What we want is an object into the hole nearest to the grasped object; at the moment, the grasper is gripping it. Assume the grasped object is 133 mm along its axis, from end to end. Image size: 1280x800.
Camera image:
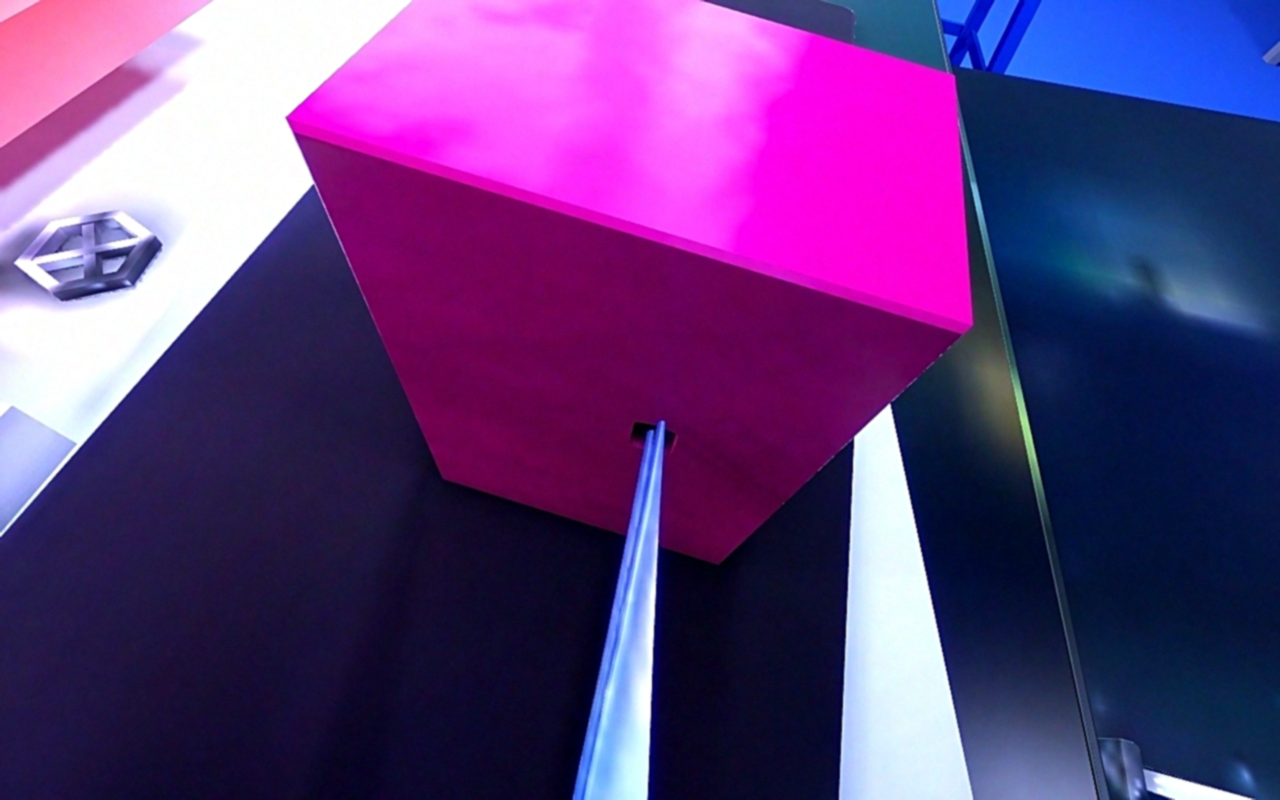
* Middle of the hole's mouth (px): [653, 439]
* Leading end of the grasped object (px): [656, 427]
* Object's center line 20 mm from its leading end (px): [635, 595]
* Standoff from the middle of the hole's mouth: 1 mm
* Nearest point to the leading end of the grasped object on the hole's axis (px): [650, 446]
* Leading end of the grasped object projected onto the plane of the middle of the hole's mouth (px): [658, 419]

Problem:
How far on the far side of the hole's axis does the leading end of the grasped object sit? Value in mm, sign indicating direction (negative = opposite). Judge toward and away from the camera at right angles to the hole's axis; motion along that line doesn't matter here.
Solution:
-6

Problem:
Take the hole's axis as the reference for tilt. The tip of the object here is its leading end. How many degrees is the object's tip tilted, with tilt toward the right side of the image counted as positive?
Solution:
-8.4°

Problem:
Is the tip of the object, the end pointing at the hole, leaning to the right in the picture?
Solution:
No

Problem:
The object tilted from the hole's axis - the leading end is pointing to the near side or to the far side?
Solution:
Near side

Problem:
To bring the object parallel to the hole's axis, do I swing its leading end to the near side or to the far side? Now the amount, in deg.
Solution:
4.9° to the far side
